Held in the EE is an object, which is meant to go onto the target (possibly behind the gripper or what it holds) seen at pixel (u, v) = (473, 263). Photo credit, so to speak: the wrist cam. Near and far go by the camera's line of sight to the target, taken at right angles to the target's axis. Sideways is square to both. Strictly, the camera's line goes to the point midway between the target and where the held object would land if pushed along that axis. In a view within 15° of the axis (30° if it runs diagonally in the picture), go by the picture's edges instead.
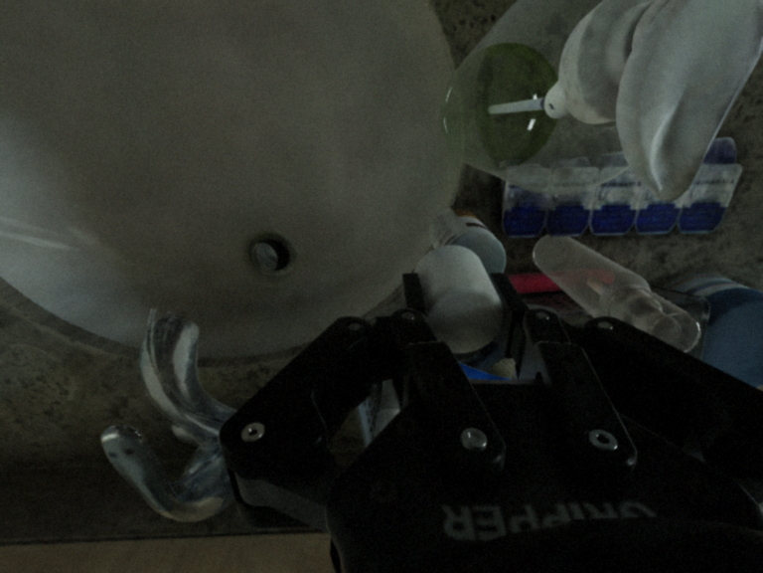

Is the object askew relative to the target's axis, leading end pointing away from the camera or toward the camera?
Toward
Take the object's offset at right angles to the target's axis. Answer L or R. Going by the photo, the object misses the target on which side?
L
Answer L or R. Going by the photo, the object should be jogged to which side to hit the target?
R
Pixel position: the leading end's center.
(448, 277)
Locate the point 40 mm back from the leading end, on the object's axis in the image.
(462, 322)
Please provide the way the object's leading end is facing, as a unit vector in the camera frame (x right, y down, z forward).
[0.02, -0.48, 0.88]
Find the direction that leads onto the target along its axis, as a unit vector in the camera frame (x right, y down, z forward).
[0.05, -0.38, 0.92]
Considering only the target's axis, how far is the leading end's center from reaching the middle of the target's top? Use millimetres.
15.7 mm
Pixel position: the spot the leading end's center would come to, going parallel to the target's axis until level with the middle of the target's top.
(444, 266)
